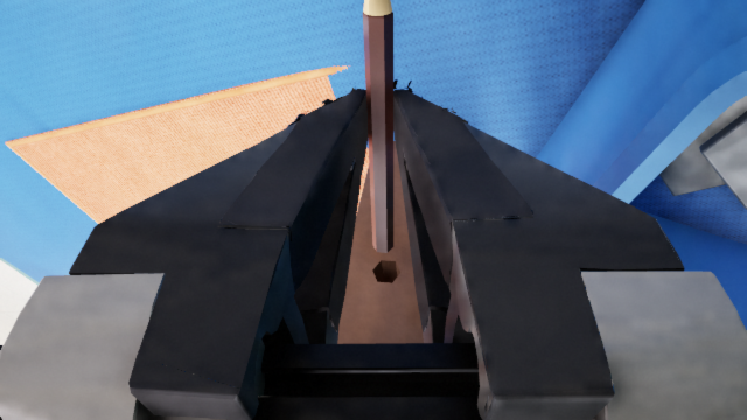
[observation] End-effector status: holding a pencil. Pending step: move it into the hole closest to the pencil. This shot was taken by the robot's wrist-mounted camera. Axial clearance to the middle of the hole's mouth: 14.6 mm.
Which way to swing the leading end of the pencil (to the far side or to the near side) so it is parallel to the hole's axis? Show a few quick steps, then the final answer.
If it were straight, the pencil would be seen about 37° from end-on
It's seen about 43° from end-on
Its back end leans 43 - 37 = 6° to the far side, so its leading end points to the near side
=> far side
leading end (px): [383, 246]
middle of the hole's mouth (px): [386, 271]
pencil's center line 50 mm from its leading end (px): [381, 114]
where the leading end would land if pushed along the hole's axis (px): [386, 271]
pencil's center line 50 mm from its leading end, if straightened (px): [364, 128]
